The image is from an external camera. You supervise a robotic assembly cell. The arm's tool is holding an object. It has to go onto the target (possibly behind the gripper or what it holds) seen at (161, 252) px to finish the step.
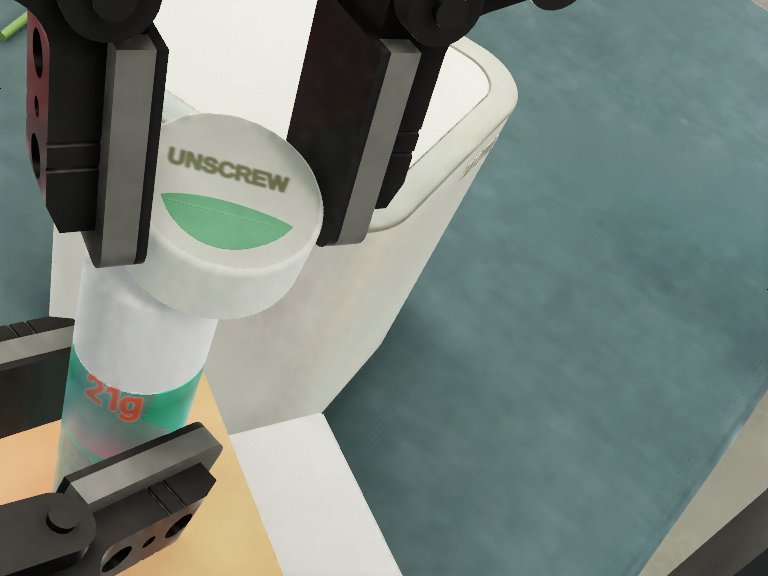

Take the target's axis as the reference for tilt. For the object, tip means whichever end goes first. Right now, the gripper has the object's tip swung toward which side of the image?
Left
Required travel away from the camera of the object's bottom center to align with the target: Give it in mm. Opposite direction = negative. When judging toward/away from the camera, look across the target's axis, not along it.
-1
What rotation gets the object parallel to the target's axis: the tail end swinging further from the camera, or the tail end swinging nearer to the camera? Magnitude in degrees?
further, 9°
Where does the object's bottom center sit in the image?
[210, 236]
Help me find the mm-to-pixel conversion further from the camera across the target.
4.4
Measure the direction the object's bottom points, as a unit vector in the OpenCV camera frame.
[-0.37, 0.50, 0.78]
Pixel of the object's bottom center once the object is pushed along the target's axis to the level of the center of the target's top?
[205, 256]
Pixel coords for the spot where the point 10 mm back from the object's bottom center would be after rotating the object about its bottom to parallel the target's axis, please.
[221, 193]
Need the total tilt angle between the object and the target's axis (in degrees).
10°
